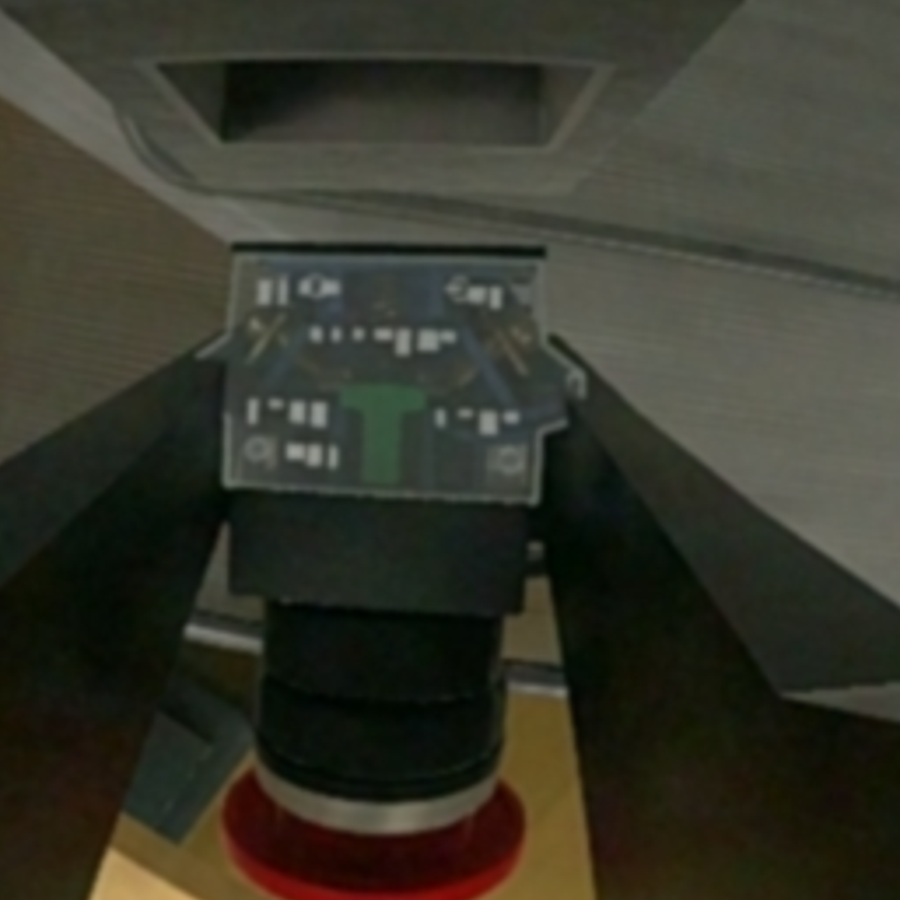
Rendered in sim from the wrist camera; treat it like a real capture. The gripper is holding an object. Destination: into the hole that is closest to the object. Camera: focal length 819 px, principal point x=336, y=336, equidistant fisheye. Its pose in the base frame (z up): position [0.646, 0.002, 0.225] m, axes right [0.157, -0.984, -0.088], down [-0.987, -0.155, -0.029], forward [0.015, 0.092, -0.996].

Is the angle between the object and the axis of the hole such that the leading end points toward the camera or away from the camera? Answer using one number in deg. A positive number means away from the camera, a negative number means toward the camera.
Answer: 0

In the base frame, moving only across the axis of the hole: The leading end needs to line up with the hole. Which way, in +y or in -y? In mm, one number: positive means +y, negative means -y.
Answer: 2.7

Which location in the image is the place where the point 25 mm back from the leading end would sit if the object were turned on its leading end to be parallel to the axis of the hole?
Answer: x=392, y=478

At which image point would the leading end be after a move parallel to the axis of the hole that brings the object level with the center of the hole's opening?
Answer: x=402, y=116

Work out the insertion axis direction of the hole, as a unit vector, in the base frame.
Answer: [0.99, 0.13, 0.00]

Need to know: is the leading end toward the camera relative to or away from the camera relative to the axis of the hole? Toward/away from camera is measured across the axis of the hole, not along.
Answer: Away

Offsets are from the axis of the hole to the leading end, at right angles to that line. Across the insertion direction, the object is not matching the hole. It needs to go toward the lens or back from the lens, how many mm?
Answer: Toward the lens, 3.2 mm.

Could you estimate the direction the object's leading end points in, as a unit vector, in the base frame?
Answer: [0.99, 0.12, 0.00]

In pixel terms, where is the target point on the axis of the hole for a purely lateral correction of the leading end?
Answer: x=374, y=256

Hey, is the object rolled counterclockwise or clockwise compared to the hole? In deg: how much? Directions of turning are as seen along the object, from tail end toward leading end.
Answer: 5° counterclockwise

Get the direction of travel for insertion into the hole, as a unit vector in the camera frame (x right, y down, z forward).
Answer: [0.03, -1.00, 0.03]

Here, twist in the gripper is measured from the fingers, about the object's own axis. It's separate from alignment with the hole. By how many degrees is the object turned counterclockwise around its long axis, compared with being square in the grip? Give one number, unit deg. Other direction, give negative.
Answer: 6

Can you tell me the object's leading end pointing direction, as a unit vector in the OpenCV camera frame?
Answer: [0.04, -1.00, 0.03]

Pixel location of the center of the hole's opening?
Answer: x=378, y=107

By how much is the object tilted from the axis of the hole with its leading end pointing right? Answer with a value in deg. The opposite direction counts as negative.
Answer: 0

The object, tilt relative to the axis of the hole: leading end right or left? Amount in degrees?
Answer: 0°

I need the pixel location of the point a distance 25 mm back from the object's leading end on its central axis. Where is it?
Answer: x=391, y=479

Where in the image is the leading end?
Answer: x=399, y=260
